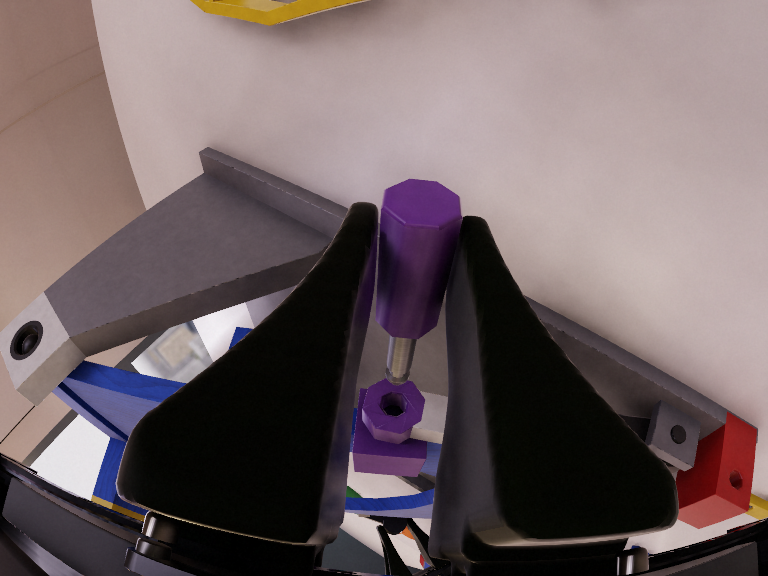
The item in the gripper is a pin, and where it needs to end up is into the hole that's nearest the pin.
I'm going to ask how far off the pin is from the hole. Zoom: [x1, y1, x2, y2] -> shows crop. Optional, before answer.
[330, 330, 450, 450]
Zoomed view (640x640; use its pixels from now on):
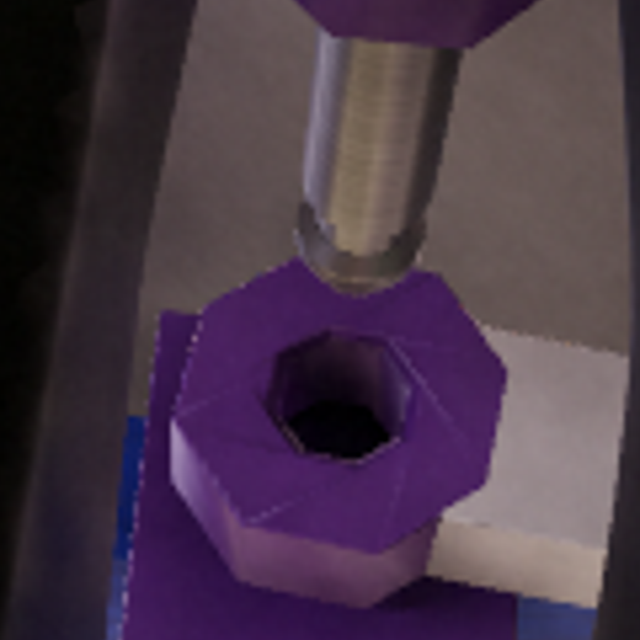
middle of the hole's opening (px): [343, 397]
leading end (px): [354, 268]
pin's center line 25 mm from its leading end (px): [387, 58]
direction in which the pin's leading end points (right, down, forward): [-0.04, 0.65, 0.76]
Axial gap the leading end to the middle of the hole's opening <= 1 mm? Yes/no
no
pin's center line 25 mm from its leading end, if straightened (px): [382, 50]
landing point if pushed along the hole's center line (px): [344, 349]
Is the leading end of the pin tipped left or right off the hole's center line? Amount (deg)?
left, 0.7 degrees
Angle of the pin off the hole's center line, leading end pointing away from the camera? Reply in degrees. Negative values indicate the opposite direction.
1.0
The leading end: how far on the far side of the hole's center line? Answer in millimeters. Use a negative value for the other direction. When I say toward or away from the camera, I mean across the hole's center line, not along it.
3.7
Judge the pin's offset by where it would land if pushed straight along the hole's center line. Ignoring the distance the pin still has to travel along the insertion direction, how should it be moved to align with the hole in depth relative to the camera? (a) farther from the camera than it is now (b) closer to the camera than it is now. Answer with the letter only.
b
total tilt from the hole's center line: 1.3 degrees
